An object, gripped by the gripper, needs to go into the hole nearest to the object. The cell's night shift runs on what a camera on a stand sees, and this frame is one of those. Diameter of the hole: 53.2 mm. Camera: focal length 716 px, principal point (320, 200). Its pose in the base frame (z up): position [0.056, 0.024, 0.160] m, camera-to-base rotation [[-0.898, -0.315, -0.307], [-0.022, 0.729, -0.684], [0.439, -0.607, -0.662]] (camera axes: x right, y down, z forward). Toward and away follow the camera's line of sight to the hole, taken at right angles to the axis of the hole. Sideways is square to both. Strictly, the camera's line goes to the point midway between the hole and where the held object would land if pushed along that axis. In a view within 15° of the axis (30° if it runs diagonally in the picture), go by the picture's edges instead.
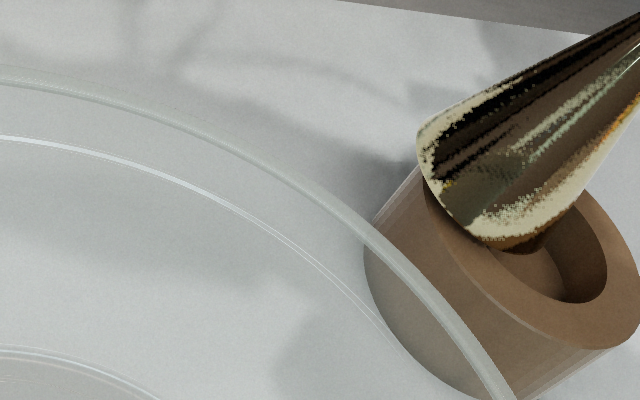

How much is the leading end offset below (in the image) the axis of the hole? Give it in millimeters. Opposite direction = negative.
-21.4

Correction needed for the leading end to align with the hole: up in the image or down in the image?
Down

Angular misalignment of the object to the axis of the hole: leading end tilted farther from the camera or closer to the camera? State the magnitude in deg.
Closer, 2°

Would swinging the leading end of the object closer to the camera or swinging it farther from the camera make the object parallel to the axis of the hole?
Farther

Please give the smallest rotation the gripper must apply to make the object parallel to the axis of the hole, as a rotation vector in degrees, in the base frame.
[2, 5, 0]

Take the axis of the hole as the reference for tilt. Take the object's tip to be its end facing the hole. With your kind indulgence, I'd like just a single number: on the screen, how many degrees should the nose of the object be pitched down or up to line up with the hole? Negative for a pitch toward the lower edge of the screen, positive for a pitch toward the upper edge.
-5°

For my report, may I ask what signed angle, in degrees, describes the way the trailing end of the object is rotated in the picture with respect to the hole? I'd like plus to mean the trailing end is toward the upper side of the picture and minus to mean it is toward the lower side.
-5°

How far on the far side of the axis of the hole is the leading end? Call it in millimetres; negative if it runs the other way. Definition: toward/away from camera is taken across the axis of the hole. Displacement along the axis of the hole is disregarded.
-6.1

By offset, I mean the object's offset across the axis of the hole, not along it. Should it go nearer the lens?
No

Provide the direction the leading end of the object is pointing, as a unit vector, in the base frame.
[0.09, -0.03, -1.00]

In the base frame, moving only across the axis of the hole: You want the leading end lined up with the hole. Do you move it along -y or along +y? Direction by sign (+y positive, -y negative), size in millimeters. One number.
8.6

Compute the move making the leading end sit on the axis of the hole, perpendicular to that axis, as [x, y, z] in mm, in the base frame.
[-20.6, 8.6, 0.0]

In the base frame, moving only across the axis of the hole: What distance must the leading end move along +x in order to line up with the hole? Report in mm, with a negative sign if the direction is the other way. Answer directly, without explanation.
-20.6

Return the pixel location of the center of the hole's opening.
(537, 228)

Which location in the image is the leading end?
(483, 181)

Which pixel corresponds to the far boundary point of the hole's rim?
(565, 196)

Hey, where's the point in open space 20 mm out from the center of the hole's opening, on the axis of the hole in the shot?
(581, 188)

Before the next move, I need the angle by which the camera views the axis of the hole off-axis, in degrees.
58°

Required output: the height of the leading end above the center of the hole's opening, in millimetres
2.9 mm

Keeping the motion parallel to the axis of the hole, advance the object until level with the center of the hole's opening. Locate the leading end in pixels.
(478, 187)

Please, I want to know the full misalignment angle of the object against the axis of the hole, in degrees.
6°
